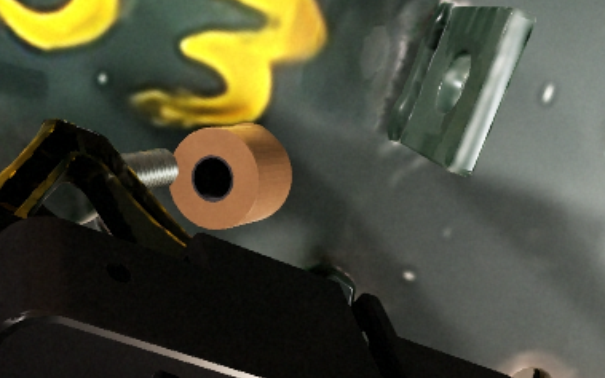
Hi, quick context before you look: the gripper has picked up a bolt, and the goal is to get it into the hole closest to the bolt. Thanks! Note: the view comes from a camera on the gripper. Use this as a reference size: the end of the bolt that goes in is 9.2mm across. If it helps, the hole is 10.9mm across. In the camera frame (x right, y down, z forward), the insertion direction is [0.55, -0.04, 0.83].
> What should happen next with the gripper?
Swing the bolt's tail end 2° toward the top of the picture and 5° nearer to the camera, pivoting on its leading end. Shift the bolt 4.3 mm toward the bottom of the picture and 1.7 mm further from the camera. Then push it straight in.
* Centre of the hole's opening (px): [212, 178]
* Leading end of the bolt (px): [163, 167]
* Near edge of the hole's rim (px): [231, 176]
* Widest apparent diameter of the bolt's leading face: 39 px
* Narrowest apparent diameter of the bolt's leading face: 32 px
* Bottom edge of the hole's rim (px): [214, 199]
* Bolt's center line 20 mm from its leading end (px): [111, 176]
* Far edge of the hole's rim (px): [193, 180]
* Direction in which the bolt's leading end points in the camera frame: [0.62, -0.09, 0.78]
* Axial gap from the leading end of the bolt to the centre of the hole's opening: 27.2 mm
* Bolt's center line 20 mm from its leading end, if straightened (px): [117, 172]
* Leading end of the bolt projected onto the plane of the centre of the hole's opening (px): [215, 162]
